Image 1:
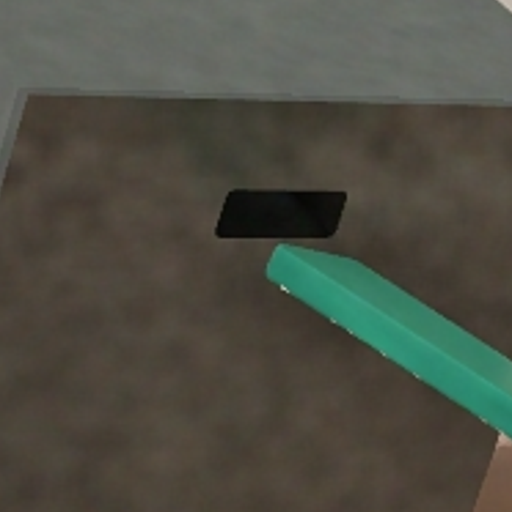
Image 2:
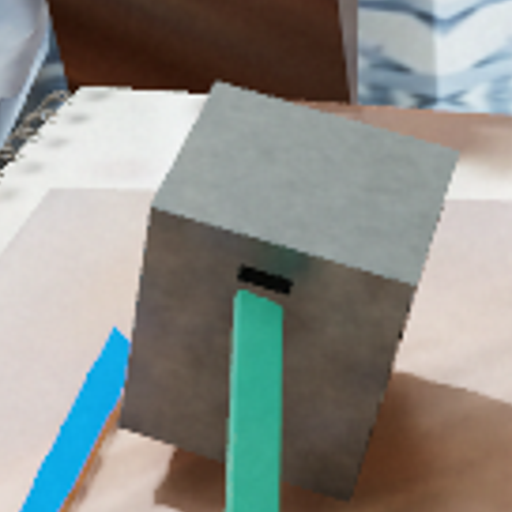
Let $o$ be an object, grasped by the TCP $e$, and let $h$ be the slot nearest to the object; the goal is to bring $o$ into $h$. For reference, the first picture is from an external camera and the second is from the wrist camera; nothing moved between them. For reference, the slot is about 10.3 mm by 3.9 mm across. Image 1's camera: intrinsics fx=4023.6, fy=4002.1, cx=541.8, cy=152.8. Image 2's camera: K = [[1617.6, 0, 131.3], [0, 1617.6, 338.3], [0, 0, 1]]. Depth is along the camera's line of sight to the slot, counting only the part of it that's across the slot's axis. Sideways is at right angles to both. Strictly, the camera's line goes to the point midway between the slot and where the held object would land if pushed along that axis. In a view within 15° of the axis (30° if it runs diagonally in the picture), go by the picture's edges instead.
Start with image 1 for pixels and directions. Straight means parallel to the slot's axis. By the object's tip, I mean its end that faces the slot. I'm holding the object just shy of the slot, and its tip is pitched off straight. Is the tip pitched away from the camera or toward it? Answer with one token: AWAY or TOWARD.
TOWARD
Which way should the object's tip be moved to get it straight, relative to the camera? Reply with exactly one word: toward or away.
away
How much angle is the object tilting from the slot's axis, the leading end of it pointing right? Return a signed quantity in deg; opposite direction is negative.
-10
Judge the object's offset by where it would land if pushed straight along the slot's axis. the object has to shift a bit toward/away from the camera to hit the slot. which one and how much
toward, 1 mm
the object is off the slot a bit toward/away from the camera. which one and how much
away, 1 mm
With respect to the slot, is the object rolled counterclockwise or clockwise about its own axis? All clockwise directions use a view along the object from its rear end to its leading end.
clockwise
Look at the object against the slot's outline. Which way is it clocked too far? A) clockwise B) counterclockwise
A
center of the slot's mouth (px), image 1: (281, 214)
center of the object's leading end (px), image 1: (303, 263)
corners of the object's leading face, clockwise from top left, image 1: (272, 239), (349, 253), (333, 286), (256, 272)
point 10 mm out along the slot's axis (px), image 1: (351, 285)
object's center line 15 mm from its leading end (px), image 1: (453, 361)
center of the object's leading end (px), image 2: (258, 300)
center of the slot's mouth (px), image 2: (264, 280)
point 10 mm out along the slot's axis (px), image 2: (250, 314)
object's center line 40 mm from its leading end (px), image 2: (253, 456)
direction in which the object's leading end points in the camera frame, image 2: [0.08, -0.66, 0.75]
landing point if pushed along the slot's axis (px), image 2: (264, 287)
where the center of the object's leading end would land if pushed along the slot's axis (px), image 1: (277, 236)
